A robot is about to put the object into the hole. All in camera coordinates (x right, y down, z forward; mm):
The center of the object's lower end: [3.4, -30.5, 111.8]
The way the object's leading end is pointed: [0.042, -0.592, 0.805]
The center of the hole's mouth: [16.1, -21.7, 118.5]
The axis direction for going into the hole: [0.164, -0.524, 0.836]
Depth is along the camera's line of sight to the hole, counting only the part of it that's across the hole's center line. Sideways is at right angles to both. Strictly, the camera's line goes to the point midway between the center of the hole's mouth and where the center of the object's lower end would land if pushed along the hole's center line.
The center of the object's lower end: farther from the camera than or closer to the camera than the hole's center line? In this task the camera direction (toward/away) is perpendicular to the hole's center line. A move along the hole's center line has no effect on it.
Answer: Closer
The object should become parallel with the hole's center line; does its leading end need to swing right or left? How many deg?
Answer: Right, 8 degrees
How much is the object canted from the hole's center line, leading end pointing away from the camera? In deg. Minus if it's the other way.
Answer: -3
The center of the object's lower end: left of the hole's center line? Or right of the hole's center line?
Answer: Left
